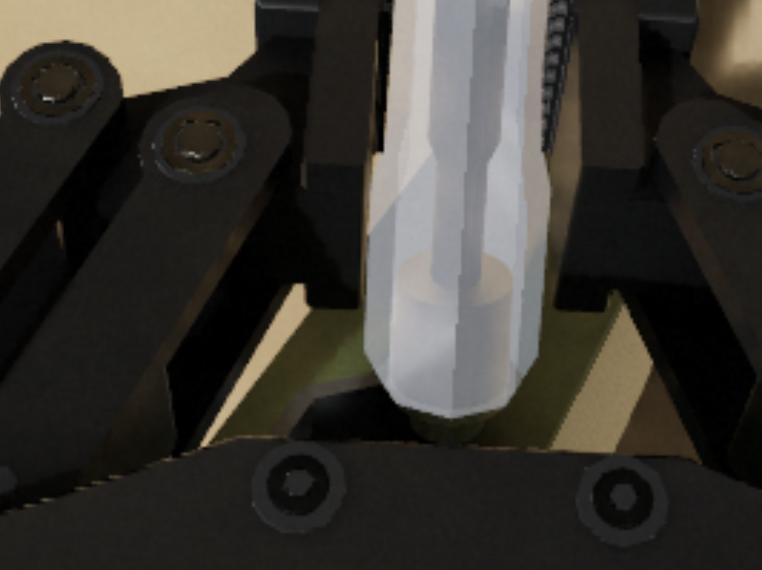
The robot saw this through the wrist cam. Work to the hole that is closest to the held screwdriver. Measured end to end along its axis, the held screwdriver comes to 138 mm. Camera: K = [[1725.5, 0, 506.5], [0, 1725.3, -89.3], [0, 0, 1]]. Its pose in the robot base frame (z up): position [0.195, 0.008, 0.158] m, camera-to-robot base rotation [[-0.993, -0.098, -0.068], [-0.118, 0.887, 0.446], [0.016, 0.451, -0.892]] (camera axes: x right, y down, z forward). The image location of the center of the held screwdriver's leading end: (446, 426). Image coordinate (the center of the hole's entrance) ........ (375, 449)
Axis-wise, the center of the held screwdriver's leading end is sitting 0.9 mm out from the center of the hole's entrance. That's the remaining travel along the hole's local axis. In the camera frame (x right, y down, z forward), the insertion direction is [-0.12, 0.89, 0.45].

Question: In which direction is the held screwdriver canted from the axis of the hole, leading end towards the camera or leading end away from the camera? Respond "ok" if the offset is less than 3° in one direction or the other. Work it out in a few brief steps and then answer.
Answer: If it were straight, the held screwdriver would be seen about 47° from end-on
It's seen about 55° from end-on
Its tail end leans 55 - 47 = 8° away from the camera, so its leading end points towards the camera
=> Towards
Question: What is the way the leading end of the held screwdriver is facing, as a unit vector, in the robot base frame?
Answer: [-0.05, 0.99, 0.14]
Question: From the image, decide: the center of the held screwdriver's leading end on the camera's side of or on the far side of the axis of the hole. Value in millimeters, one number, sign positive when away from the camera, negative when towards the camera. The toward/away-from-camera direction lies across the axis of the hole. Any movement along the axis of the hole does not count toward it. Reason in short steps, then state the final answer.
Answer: Leading end at (446, 426), hole at (375, 449)
Gap along the axis ≈ 0.9 mm
Pushed straight in, it lands at (445, 435)
Its miss has a component of 22.5 px away from the camera
Scale that way ≈ 8.92 px/mm
Offset = 22.5 / 8.92 = 2.5 mm
=> 2.5
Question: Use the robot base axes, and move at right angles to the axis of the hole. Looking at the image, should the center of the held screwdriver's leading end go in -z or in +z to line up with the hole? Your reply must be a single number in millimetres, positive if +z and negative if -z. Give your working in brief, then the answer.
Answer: Move right ≈ -5.5 mm, along [-1.00, 0.00, 0.06]
Move away from the camera ≈ -2.5 mm, along [-0.06, 0.00, -1.00]
z: -5.5 × 0.06 + -2.5 × -1.0 = 2.2 mm
=> 2.2
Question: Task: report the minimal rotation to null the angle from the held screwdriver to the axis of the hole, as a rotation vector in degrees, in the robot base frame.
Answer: [-8, 0, -3]
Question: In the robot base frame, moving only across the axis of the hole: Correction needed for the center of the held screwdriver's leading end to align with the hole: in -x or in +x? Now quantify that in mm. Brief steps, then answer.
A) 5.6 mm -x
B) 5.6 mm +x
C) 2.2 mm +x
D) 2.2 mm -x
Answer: Move right ≈ -5.5 mm, along [-1.00, 0.00, 0.06]
Move away from the camera ≈ -2.5 mm, along [-0.06, 0.00, -1.00]
x: -5.5 × -1.0 + -2.5 × -0.06 = 5.6 mm
=> B
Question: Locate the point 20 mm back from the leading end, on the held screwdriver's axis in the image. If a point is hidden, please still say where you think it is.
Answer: (459, 209)
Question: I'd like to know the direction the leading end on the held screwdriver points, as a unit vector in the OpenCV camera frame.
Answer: [-0.06, 0.94, 0.32]
